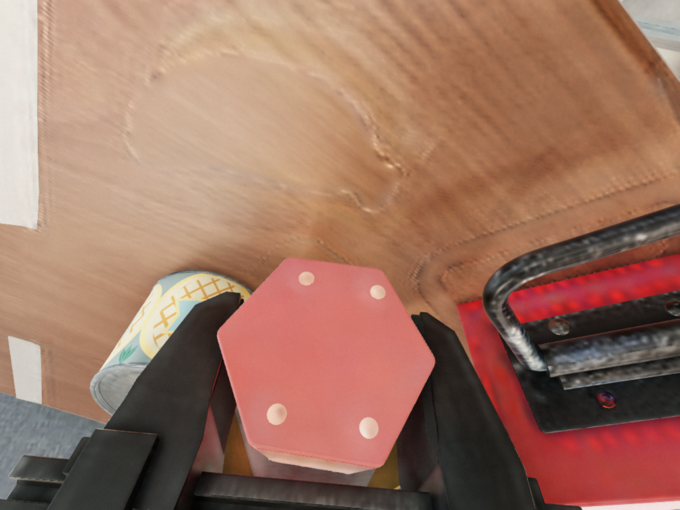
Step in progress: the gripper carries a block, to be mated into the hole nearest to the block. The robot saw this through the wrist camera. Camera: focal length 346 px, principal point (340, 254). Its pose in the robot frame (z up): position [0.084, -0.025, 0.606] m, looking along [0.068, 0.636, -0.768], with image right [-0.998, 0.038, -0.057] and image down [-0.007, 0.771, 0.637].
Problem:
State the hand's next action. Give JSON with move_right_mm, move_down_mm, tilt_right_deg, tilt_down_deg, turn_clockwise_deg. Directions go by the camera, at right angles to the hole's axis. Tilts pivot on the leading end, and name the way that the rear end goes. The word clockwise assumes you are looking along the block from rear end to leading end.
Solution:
{"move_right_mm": -0.1, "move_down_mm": -0.5, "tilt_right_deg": 1, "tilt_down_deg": -3, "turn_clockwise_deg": 0}

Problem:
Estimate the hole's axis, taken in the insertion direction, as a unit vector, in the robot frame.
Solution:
[0.16, 0.96, -0.24]

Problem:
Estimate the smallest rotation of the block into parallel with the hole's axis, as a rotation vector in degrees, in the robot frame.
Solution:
[3, -1, -1]

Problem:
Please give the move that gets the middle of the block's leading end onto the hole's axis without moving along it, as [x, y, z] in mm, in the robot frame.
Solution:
[0.1, -0.1, -0.4]

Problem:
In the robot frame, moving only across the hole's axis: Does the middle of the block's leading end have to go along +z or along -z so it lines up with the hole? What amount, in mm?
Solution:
-z, 0.4 mm

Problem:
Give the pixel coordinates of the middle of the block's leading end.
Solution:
(319, 392)

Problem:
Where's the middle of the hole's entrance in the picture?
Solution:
(318, 392)

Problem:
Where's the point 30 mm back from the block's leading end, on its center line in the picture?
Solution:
(324, 360)

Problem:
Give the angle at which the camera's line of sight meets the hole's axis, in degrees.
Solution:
15°

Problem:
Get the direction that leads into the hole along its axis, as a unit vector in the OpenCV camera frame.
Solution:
[-0.11, 0.59, 0.80]

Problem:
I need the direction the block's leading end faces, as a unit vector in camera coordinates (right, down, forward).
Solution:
[-0.09, 0.55, 0.83]

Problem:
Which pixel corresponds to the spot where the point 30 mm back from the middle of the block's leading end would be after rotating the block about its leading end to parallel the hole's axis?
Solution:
(327, 354)

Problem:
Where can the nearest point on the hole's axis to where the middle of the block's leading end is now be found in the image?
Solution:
(319, 390)

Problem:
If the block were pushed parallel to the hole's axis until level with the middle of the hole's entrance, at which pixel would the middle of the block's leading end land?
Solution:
(318, 394)
